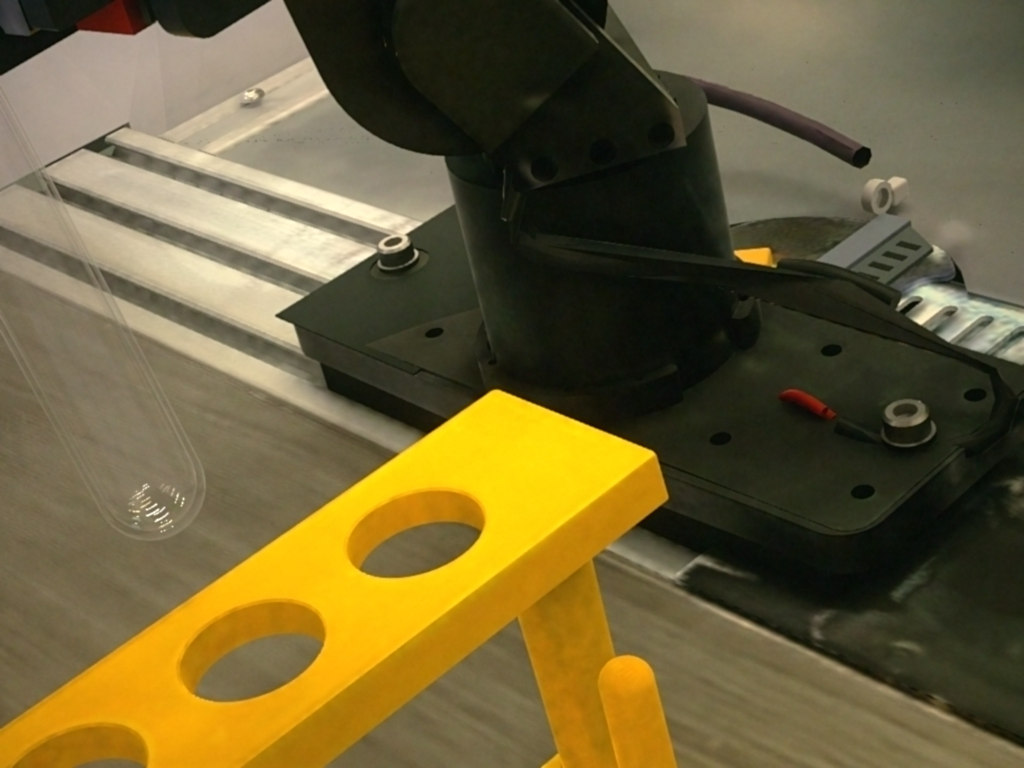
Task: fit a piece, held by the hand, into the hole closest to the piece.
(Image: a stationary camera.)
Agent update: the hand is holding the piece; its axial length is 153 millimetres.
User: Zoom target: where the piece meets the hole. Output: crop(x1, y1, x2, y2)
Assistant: crop(40, 138, 670, 768)
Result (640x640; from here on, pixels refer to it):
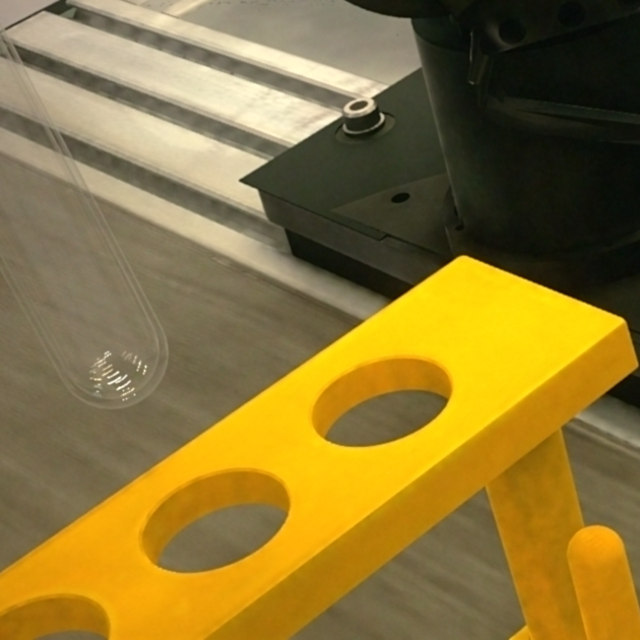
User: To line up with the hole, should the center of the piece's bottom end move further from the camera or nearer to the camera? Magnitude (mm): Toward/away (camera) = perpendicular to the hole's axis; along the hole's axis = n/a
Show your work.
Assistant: Lower end at [136, 398], hole at [215, 518]
Gap along the axis ≈ 24.4 mm
Pushed straight in, it lands at [190, 534]
Its miss has a component of 5.1 px nearer to the camera
Scale that way ≈ 4.15 px/mm
Offset = 5.1 / 4.15 = 1.2 mm
Answer: 1.2 mm further
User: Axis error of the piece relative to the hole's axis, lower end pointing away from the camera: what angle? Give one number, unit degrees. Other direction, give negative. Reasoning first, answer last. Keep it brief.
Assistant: If it were straight, the piece would be seen about 58° from end-on
It's seen about 68° from end-on
Its back end leans 68 - 58 = 10° further from the camera, so its lower end points nearer to the camera
Answer: -10
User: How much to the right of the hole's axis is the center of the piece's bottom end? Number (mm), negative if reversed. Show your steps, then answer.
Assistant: Lower end at [136, 398], hole at [215, 518]
Gap along the axis ≈ 24.4 mm
Pushed straight in, it lands at [190, 534]
Its miss has a component of 29.1 px to the left
Scale that way ≈ 7.13 px/mm
Offset = 29.1 / 7.13 = 4.1 mm
Answer: -4.1
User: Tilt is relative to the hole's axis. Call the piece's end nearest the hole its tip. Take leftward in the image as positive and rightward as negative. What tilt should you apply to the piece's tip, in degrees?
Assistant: 7°
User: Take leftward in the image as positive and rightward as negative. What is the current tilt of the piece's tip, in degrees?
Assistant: -7°
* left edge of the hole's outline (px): [142, 548]
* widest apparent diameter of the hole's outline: 155 px
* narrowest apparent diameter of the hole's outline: 90 px
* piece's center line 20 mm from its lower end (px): [69, 274]
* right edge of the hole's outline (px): [287, 489]
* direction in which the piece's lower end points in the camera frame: [0.37, 0.84, 0.39]
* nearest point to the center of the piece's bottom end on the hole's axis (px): [163, 383]
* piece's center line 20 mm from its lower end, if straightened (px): [89, 277]
